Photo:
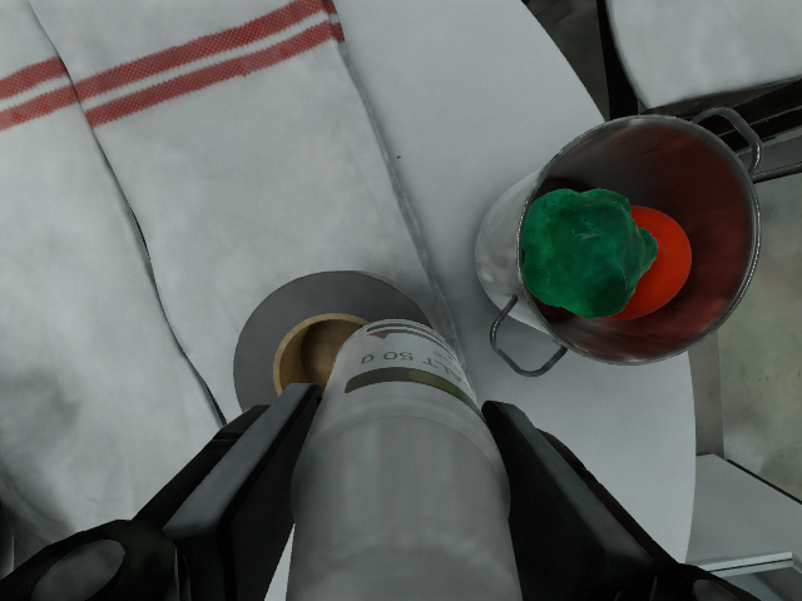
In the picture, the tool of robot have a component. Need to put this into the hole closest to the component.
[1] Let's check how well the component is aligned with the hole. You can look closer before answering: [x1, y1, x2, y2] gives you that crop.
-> [220, 161, 660, 601]
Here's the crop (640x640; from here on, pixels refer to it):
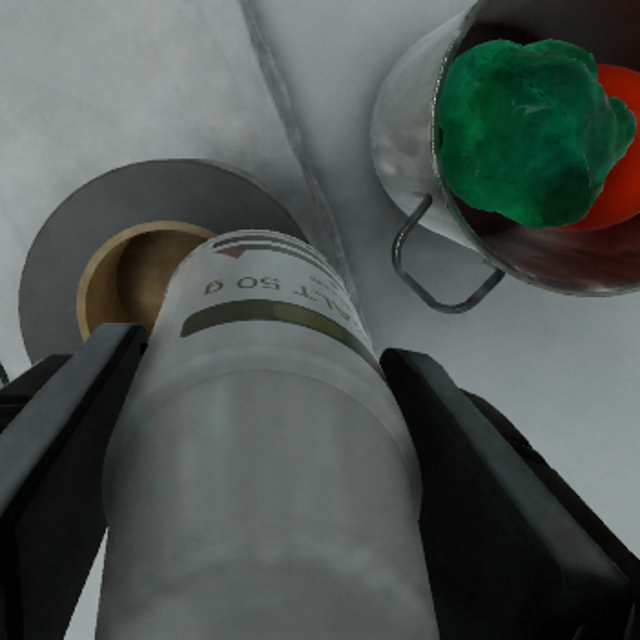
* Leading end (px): (258, 319)
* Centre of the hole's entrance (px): (172, 313)
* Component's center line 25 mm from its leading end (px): (259, 378)
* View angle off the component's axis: 25 deg
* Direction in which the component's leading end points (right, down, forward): [-0.02, -0.16, 0.99]
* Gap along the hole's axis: 21.1 mm
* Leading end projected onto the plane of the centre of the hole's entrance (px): (257, 291)
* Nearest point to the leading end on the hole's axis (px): (155, 345)
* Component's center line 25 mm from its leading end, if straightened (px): (260, 372)
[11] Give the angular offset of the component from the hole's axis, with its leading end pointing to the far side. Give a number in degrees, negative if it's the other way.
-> -3
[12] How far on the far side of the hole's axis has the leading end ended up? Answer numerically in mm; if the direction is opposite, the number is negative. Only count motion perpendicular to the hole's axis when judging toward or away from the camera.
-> -12.7
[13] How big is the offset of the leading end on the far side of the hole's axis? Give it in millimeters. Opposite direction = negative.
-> -12.7
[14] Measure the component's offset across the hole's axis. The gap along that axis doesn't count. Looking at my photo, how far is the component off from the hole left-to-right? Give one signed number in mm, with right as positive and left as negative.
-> +22.2 mm
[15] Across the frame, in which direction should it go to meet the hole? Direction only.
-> left
